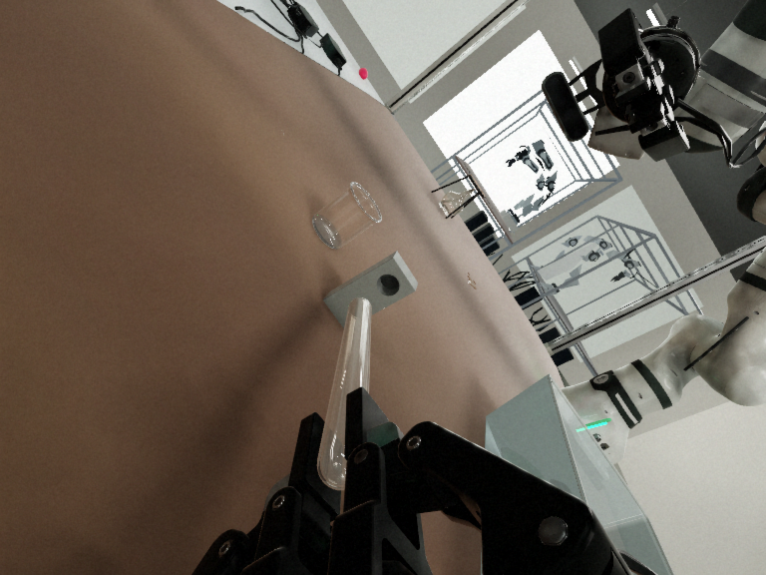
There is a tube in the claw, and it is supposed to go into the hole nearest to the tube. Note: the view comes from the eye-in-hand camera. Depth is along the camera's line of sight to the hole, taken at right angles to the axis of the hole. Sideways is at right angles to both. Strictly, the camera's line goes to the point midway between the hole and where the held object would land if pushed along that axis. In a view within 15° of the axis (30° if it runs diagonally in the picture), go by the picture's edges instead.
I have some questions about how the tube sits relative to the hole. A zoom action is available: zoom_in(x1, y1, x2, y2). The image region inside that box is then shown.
zoom_in(300, 260, 430, 390)
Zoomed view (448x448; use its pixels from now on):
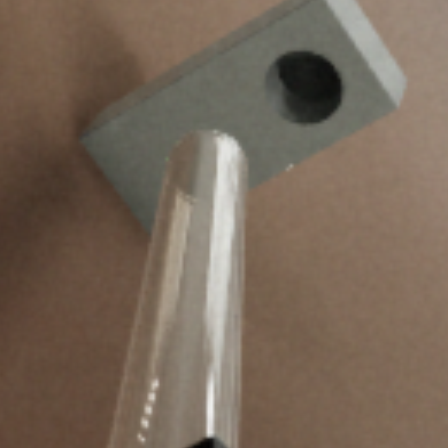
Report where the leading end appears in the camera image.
(206, 167)
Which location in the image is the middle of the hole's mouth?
(303, 88)
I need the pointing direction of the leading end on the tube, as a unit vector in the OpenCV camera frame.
[-0.02, -0.28, 0.96]
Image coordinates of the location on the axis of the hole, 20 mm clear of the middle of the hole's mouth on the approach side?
(288, 118)
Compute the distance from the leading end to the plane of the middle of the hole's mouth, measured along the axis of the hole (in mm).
32.2
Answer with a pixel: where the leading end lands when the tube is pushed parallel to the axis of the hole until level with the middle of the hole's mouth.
(237, 114)
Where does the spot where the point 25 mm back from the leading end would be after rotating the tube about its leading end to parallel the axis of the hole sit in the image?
(177, 215)
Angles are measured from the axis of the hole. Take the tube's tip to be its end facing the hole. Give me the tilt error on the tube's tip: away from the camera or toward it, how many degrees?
Away from the camera, 10°
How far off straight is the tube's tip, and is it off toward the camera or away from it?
10°, away from the camera
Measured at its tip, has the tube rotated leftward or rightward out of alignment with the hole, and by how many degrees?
Leftward, 8°
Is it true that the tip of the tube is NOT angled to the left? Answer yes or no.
no
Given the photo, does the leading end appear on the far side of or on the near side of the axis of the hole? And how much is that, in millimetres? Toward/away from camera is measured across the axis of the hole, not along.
14.7 mm to the far side
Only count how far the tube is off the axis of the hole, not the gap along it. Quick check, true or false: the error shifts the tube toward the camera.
False
